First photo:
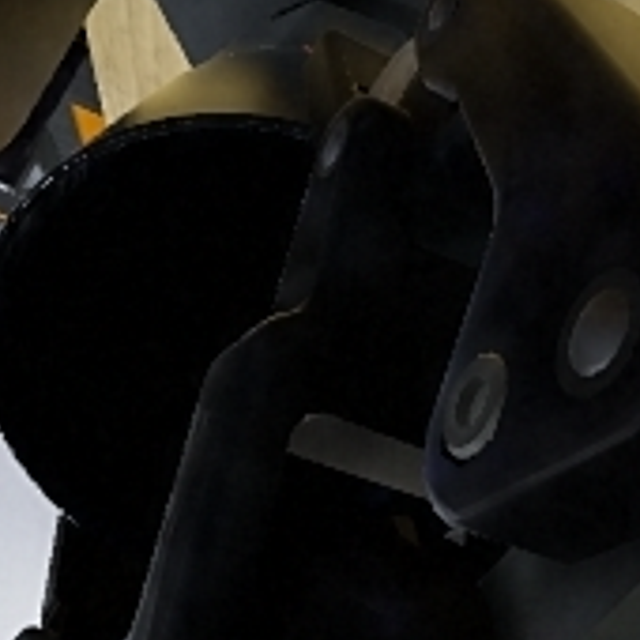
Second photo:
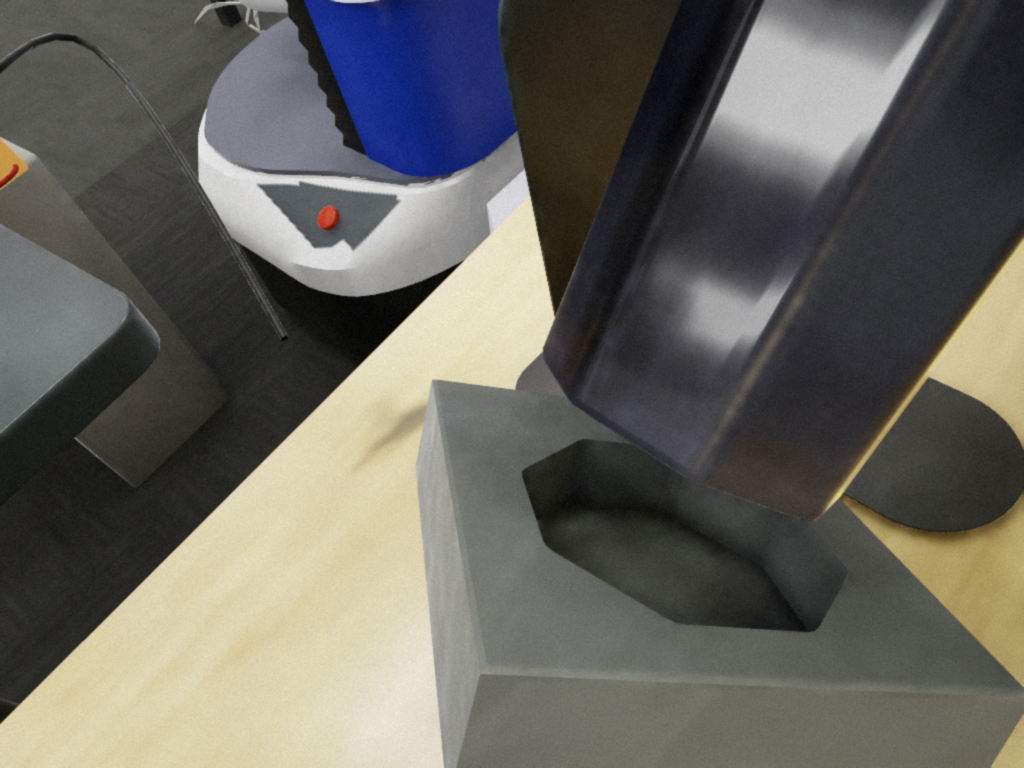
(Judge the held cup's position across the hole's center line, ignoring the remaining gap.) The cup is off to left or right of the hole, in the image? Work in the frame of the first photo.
Left
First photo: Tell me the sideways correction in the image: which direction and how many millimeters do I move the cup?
Right, 4.4 mm
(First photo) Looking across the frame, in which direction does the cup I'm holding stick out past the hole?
To the left.
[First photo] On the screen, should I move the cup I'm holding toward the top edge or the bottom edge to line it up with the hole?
bottom
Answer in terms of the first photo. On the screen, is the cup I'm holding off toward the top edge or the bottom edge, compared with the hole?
top
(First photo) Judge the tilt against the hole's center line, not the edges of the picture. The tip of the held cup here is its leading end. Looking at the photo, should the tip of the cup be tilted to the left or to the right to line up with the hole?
To the right.
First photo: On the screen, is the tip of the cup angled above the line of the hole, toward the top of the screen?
No
